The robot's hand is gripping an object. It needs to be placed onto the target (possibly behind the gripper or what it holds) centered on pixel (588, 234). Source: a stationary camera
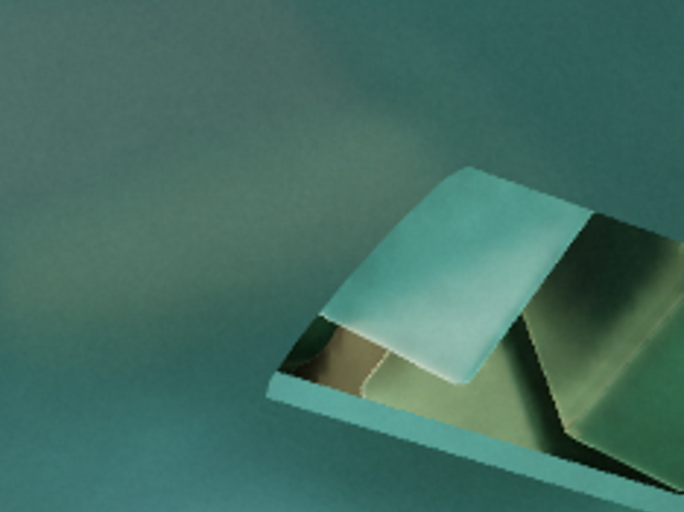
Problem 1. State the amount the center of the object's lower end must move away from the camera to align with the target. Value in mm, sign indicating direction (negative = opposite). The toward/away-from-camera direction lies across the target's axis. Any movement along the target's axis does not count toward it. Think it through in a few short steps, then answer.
Leading end at (494, 214), target at (588, 234)
Gap along the axis ≈ 6.7 mm
Pushed straight on, it lands at (562, 248)
Its miss has a component of 15.9 px further from the camera
Scale that way ≈ 5.34 px/mm
Offset = 15.9 / 5.34 = 3.0 mm
=> -3.0
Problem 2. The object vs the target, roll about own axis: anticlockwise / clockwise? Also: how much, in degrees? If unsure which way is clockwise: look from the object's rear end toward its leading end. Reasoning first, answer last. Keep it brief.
Across its leading end, its midline runs from (427, 309) to (564, 114)
Matched to the target, that would run from (424, 302) to (568, 119)
So it's rolled about 8° anticlockwise
=> 8 deg anticlockwise
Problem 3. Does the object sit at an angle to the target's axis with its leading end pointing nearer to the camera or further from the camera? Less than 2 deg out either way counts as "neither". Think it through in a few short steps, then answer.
If it were straight, the object would be seen about 67° from end-on
It's seen about 70° from end-on
Its rear end leans 70 - 67 = 3° further from the camera, so its leading end points nearer to the camera
=> nearer
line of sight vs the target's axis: 65 deg
